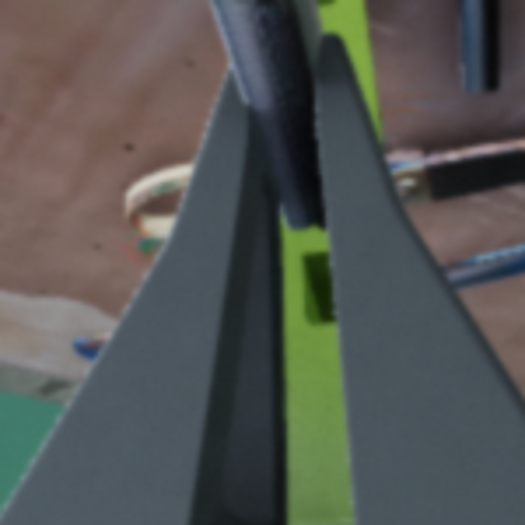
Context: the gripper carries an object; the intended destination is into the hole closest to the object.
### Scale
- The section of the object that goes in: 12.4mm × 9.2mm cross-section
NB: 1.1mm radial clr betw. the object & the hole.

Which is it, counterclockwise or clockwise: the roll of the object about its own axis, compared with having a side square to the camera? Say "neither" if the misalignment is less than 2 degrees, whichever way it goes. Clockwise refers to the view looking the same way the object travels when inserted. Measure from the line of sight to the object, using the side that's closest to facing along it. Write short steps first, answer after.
Across its leading end, its midline runs from [287, 196] to [346, 196]
Square to the camera, that would run from [288, 204] to [346, 189]
So it's rolled about 16° clockwise
Final answer: clockwise

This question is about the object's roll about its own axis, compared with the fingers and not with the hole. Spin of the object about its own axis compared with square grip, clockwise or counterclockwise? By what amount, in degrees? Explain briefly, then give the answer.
Across its leading end, its midline runs from [287, 196] to [346, 196]
Square in the fingers, that would run from [287, 199] to [346, 193]
So it's rolled about 7° clockwise
Final answer: clockwise, 7 degrees
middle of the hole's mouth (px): [335, 285]
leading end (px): [317, 196]
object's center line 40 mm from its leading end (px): [278, 41]
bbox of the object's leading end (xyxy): [284, 163, 349, 231]
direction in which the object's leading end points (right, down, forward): [0.21, 0.62, 0.76]
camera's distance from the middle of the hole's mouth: 18.5 cm
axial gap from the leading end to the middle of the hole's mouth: 31.8 mm
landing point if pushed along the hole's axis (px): [338, 285]
